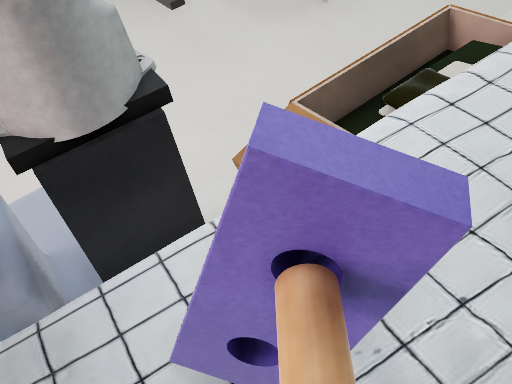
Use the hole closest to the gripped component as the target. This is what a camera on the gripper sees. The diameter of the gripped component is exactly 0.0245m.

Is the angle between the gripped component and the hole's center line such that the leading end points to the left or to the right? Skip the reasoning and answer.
Left
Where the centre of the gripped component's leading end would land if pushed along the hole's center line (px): (308, 272)
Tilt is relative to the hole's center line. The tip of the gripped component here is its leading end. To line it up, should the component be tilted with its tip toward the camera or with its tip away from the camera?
Tilt it 7° with its tip toward the camera.
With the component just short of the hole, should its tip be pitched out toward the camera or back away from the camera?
Out toward the camera
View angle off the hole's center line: 55°
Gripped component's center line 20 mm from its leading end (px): (311, 327)
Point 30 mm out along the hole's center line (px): (294, 341)
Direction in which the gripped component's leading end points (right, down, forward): [-0.01, -0.64, 0.77]
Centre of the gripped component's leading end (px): (306, 283)
